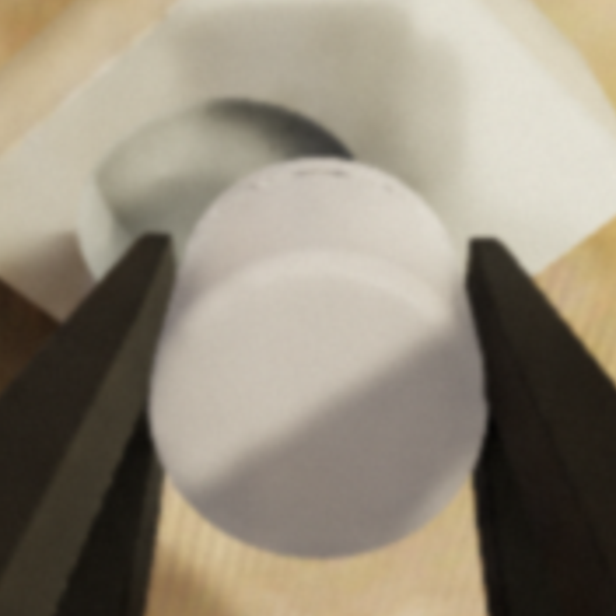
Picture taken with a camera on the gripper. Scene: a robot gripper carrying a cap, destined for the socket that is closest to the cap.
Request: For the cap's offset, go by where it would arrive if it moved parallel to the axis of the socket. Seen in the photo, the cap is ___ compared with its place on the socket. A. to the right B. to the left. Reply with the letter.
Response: A

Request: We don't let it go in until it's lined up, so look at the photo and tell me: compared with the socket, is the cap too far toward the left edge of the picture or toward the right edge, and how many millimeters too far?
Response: Toward the right edge, 10.4 mm

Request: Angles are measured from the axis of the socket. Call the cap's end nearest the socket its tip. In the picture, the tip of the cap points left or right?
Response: right

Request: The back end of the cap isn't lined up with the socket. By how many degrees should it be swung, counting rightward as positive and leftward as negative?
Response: +4°

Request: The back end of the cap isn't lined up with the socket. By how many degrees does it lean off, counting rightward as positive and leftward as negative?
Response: -4°

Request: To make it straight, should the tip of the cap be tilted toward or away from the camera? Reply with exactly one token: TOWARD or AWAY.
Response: TOWARD

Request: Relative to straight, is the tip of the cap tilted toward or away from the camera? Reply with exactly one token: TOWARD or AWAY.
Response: AWAY
